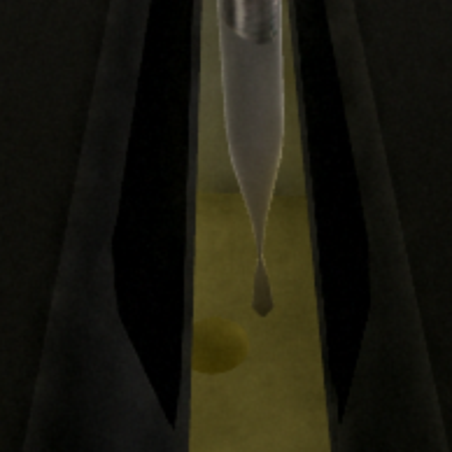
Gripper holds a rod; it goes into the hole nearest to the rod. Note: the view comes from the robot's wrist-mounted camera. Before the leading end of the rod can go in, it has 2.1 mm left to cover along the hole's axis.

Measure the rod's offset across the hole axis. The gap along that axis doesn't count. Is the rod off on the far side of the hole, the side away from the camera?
Yes

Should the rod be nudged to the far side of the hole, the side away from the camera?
No

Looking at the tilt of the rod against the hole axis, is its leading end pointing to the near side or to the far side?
far side

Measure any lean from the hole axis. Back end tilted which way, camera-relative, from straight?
Toward the camera.

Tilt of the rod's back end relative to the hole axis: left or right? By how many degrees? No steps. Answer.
left, 1°
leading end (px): (263, 315)
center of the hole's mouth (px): (213, 345)
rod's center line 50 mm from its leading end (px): (249, 29)
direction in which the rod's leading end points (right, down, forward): [0.04, 0.77, 0.64]
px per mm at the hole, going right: 7.9
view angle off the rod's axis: 34°
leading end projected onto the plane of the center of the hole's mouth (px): (263, 326)
